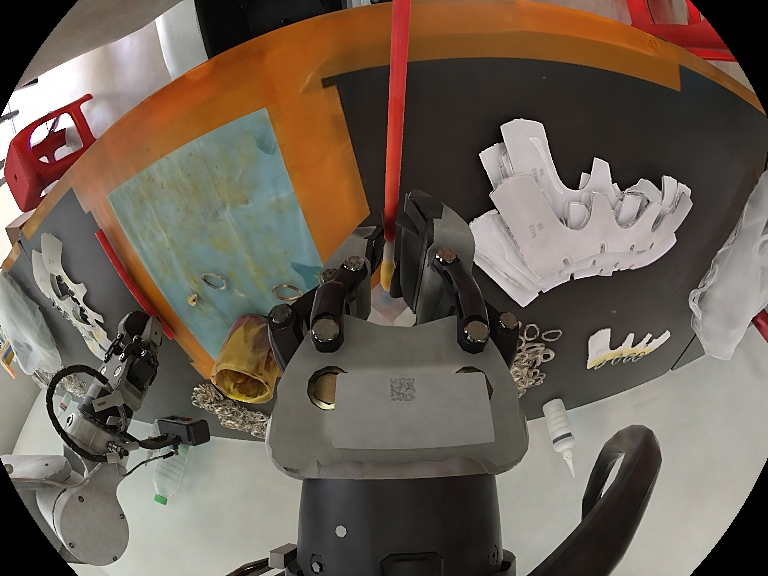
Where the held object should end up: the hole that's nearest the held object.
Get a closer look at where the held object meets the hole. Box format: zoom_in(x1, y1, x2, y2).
zoom_in(340, 230, 440, 330)
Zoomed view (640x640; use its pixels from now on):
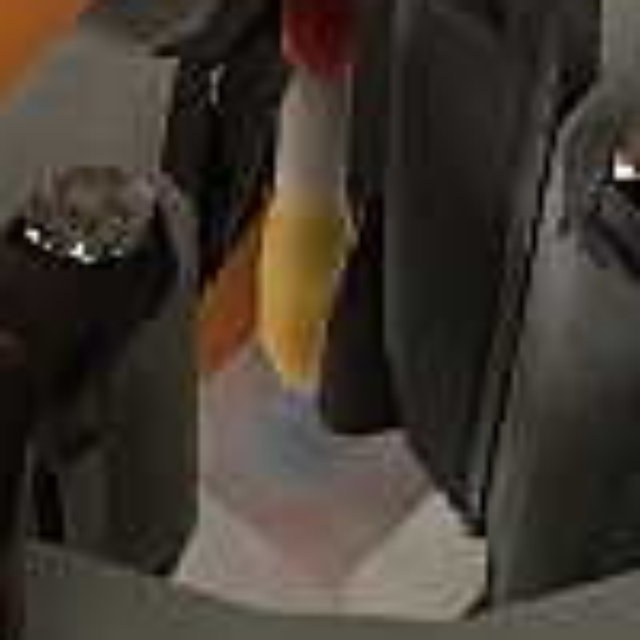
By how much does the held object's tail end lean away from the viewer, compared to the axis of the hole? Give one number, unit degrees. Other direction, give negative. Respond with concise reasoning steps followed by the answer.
If it were straight, the held object would be seen about 29° from end-on
It's seen about 37° from end-on
Its tail end leans 37 - 29 = 8° away from the viewer, so its leading end points toward the viewer
Answer: 8
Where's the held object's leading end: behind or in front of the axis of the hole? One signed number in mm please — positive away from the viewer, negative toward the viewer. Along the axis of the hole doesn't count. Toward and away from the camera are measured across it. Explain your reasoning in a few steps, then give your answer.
Leading end at (301, 392), hole at (298, 446)
Gap along the axis ≈ 5.8 mm
Pushed straight in, it lands at (300, 418)
Its miss has a component of 27.8 px away from the viewer
Scale that way ≈ 8.08 px/mm
Offset = 27.8 / 8.08 = 3.4 mm
Answer: 3.4
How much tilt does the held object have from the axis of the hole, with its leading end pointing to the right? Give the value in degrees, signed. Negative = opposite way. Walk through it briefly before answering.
Leading end at (301, 392)
50 mm back along its center line: (320, 47)
If it were straight, that would be at (311, 102)
The difference has a component of 7.6 px to the right
At about 11.72 px/mm, that's 7.6 / 11.72 = 0.6 mm
Its tail end leans asin(0.6 / 50) = 1° that way, so its leading end points to the left
Answer: -1
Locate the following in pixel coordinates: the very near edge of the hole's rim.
(297, 502)
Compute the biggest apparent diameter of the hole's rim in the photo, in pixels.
123
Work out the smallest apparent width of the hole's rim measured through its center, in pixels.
109
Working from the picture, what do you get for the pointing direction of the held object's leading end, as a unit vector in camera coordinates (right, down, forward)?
[-0.02, 0.61, 0.80]
